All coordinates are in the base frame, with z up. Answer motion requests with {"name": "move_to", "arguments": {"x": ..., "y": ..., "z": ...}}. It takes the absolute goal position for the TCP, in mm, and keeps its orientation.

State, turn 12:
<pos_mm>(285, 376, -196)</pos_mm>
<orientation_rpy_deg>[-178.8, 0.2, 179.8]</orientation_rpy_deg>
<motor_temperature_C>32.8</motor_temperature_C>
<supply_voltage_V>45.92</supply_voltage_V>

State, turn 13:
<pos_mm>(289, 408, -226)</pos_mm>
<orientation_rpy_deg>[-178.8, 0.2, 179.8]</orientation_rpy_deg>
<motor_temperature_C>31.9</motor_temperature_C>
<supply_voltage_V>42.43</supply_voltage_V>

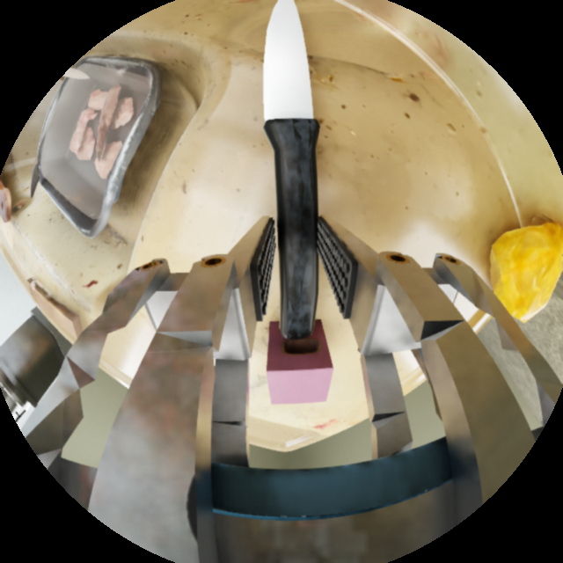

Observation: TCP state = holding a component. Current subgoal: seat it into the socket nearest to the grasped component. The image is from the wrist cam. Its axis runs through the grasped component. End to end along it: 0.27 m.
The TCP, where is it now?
(289, 408, -226)
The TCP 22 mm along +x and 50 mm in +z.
{"name": "move_to", "arguments": {"x": 311, "y": 408, "z": -176}}
